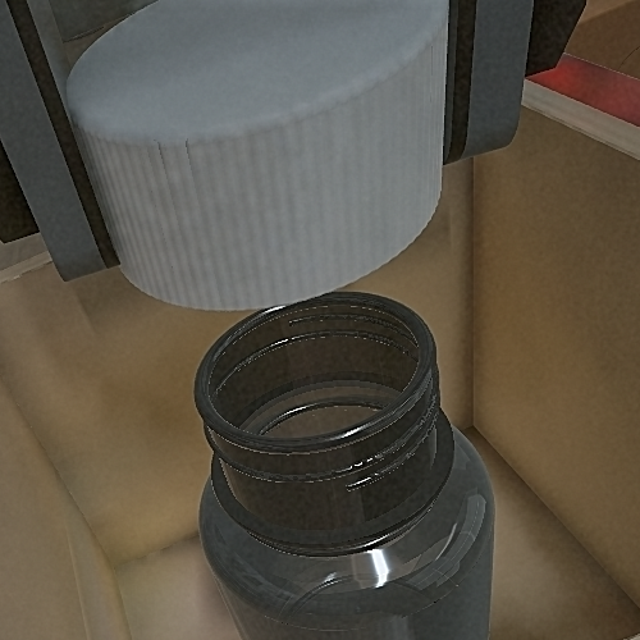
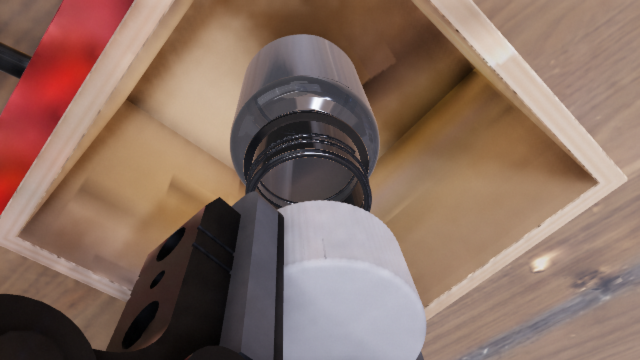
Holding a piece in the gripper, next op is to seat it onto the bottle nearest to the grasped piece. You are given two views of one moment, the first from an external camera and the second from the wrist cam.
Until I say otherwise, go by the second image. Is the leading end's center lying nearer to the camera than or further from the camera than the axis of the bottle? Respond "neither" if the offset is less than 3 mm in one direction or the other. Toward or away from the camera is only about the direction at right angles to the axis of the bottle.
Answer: neither
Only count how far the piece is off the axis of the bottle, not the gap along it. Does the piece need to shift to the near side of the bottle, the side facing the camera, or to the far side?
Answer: near
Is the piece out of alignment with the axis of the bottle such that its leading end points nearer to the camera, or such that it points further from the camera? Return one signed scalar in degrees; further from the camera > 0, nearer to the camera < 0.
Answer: 5
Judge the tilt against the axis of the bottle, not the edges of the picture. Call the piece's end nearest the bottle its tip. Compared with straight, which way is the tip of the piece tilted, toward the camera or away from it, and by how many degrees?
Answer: Away from the camera, 5°
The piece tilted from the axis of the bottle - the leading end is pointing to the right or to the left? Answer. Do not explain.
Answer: left
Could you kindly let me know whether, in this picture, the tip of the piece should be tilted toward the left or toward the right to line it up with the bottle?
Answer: The tip should be tilted toward the right.
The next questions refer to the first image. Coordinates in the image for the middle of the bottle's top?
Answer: x=307, y=360
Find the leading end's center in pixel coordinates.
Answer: x=267, y=207
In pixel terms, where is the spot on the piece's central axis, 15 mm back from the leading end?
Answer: x=247, y=70
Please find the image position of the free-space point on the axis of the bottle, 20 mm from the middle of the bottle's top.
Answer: x=280, y=227
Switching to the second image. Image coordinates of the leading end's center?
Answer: x=316, y=274
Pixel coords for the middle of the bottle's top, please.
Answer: x=309, y=206
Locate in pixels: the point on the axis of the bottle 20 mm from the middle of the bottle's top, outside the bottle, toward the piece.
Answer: x=312, y=262
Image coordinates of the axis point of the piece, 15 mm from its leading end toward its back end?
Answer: x=323, y=328
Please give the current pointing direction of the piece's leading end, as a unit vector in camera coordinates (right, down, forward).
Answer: [-0.09, -0.47, 0.88]
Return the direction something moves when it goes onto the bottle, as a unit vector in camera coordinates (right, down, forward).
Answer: [-0.06, -0.55, 0.83]
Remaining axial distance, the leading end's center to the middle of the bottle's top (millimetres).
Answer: 22.9 mm
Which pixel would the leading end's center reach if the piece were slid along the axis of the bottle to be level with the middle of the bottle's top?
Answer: x=311, y=208
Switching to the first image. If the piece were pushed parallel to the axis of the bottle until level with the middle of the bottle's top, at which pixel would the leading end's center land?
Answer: x=300, y=362
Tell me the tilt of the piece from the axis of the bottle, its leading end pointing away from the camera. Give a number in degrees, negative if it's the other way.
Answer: 4
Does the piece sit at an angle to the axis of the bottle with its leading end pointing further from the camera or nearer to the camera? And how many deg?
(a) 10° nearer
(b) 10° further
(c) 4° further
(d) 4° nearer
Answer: c
